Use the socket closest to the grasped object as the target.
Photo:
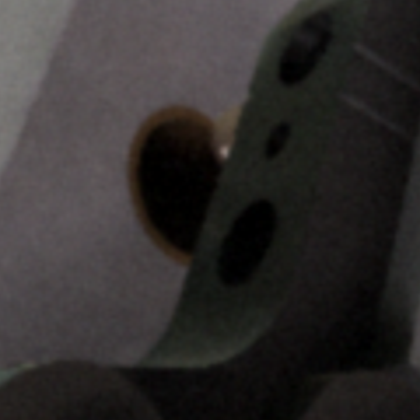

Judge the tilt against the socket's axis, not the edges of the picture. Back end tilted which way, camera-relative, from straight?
Toward the camera.

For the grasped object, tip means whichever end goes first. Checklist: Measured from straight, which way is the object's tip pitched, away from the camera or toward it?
The tip is pitched 11.8° away from the camera.

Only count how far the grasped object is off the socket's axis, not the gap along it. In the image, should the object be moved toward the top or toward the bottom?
Bottom

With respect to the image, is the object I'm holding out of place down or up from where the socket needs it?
up

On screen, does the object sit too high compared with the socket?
Yes
